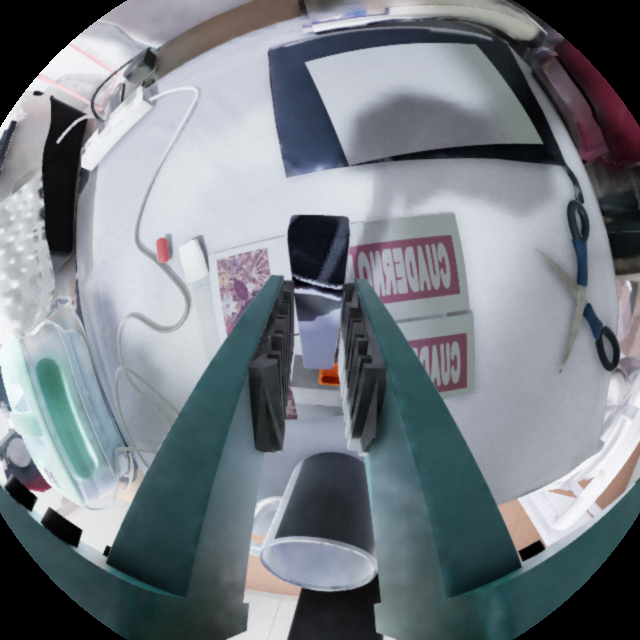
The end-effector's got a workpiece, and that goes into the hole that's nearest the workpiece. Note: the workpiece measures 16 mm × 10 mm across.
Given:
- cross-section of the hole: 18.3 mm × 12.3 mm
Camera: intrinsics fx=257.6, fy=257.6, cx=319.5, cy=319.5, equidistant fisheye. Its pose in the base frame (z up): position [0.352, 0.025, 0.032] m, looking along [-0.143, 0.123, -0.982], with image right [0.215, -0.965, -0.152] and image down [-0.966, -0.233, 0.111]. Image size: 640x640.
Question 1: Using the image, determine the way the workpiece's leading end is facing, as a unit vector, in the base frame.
[-0.62, -0.01, -0.78]
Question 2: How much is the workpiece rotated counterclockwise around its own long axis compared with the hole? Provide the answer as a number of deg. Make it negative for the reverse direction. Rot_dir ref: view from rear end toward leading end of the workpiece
2
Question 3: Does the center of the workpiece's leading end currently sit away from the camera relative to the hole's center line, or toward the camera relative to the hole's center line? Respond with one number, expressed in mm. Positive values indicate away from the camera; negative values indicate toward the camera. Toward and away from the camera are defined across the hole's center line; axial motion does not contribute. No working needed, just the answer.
0.6
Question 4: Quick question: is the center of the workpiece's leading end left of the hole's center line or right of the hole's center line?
left
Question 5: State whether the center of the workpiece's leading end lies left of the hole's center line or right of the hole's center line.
left
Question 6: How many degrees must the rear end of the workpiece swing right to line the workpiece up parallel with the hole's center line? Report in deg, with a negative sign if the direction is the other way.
1
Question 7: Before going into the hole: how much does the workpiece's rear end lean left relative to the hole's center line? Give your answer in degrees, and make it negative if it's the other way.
1
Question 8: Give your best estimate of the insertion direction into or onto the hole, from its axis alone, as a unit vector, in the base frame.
[-0.63, 0.00, -0.78]
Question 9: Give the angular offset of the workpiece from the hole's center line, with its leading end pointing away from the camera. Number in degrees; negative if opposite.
0
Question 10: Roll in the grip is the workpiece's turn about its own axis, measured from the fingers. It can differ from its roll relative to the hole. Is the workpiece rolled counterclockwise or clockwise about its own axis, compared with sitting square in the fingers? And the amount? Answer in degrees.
clockwise, 2°
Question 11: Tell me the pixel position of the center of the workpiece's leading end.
[318, 361]
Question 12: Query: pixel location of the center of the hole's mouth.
[336, 374]
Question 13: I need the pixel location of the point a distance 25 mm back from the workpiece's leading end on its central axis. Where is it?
[318, 341]
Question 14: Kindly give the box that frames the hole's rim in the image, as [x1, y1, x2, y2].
[320, 363, 352, 384]
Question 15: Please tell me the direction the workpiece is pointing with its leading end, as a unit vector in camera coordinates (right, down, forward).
[0.00, 0.51, 0.86]
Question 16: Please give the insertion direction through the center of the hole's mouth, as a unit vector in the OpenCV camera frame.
[-0.02, 0.52, 0.86]
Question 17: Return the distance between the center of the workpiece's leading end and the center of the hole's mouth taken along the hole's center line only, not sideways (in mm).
16.1 mm
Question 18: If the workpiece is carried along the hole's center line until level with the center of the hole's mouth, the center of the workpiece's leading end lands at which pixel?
[318, 371]
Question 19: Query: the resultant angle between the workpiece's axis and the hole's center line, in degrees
1°
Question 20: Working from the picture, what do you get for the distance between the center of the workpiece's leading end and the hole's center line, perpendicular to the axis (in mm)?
11.2 mm
